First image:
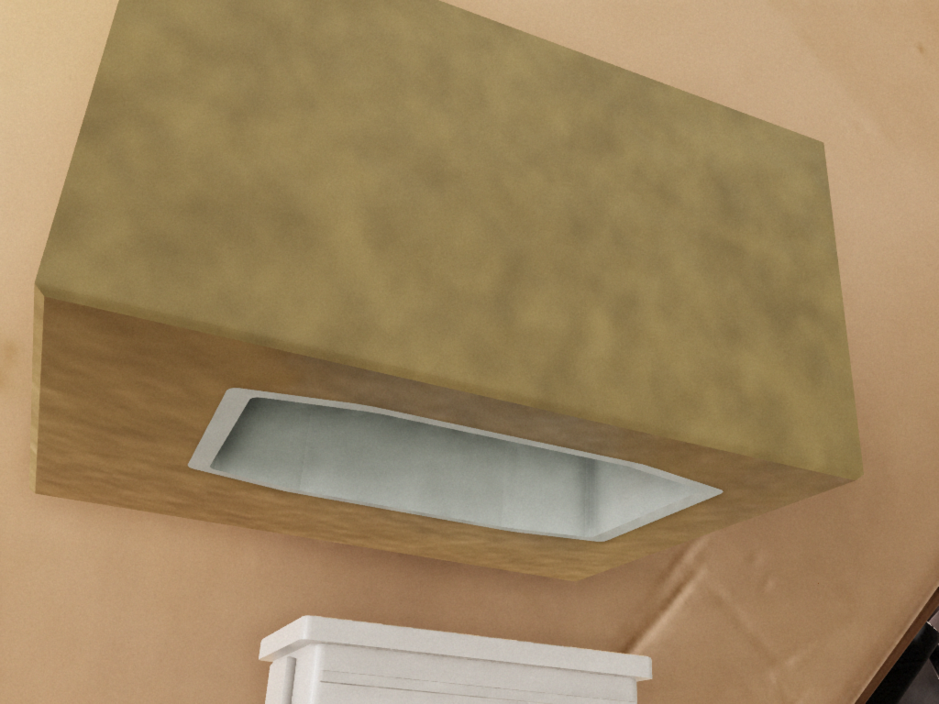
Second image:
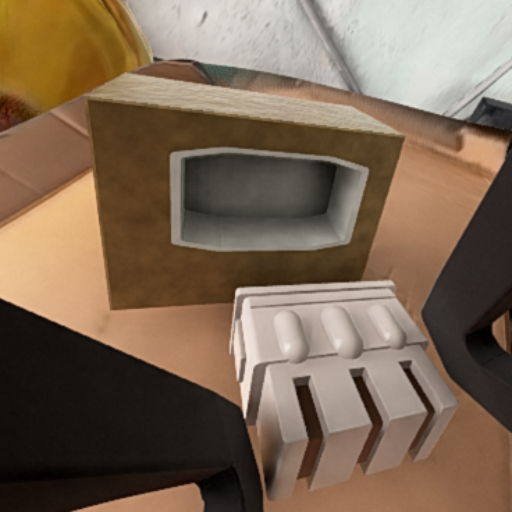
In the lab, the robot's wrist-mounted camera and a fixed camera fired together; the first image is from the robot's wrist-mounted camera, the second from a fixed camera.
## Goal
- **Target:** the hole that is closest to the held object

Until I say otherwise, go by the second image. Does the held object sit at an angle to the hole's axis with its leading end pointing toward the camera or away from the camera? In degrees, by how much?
0°

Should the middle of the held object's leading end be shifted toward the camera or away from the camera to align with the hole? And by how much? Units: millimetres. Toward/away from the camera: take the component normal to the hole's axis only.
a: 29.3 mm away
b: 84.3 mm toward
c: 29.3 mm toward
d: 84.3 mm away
c
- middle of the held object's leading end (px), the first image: x=455, y=647
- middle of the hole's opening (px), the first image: x=450, y=479
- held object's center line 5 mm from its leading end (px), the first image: x=452, y=691
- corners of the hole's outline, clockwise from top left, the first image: x=256, y=387, x=715, y=484, x=583, y=541, x=205, y=473
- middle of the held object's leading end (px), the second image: x=313, y=313
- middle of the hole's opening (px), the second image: x=274, y=205
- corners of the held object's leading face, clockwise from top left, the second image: x=235, y=287, x=392, y=279, x=372, y=333, x=229, y=349
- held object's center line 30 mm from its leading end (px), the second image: x=358, y=426
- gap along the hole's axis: 11.6 mm
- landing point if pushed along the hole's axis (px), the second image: x=303, y=285
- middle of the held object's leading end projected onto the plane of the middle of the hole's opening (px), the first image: x=461, y=552

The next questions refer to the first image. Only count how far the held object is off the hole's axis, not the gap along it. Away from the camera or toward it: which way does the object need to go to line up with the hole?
toward

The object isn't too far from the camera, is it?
Yes, it is.
